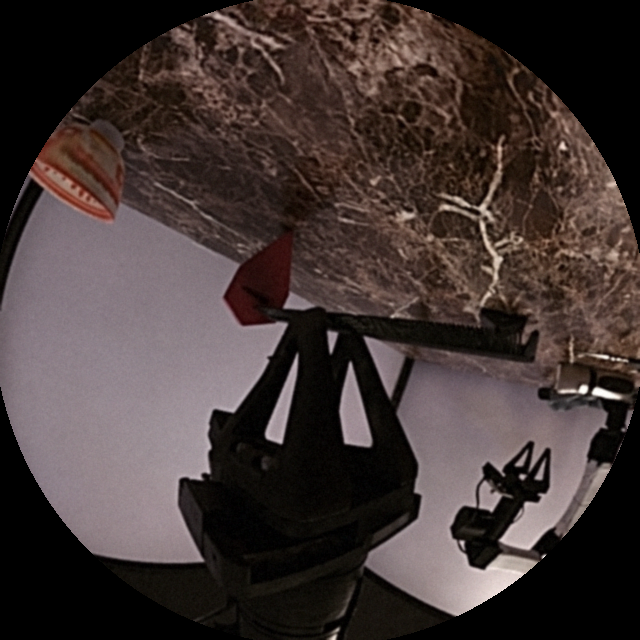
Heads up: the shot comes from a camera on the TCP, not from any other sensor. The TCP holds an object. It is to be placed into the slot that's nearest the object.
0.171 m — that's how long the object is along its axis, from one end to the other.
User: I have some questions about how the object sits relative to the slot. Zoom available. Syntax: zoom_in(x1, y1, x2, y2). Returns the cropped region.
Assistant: zoom_in(210, 260, 310, 360)
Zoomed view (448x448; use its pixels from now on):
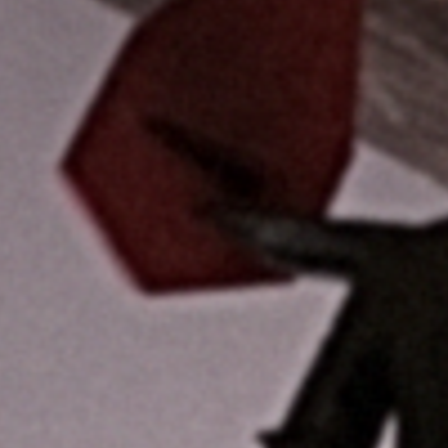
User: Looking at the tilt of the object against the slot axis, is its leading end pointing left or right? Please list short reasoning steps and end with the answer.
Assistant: Leading end at (244, 238)
30 mm back along its center line: (318, 246)
If it were straight, that would be at (287, 240)
The difference has a component of 31.2 px right
At about 6.31 px/mm, that's 31.2 / 6.31 = 4.9 mm
Its tail end leans asin(4.9 / 30) = 9° that way, so its leading end points left
Final answer: left
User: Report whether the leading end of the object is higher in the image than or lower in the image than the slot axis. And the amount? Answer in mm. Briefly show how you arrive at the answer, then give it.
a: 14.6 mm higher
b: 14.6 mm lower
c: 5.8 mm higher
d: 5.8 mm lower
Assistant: Leading end at (244, 238), slot at (213, 157)
Gap along the axis ≈ 2.6 mm
Pushed straight in, it lands at (241, 238)
Its miss has a component of 81.0 px down in the image
Scale that way ≈ 5.54 px/mm
Offset = 81.0 / 5.54 = 14.6 mm
Final answer: b
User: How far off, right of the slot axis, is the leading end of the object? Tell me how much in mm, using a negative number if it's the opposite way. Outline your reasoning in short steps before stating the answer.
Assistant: Leading end at (244, 238), slot at (213, 157)
Gap along the axis ≈ 2.6 mm
Pushed straight in, it lands at (241, 238)
Its miss has a component of 28.3 px right
Scale that way ≈ 5.37 px/mm
Offset = 28.3 / 5.37 = 5.3 mm
Final answer: +5.3
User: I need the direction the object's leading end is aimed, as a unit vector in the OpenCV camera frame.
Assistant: [-0.59, -0.07, 0.80]
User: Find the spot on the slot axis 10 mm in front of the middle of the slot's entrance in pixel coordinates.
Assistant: (224, 153)
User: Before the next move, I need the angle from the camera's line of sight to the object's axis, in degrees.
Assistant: 22°
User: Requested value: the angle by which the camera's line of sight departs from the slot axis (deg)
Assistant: 12°
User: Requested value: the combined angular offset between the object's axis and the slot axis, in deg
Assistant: 10°
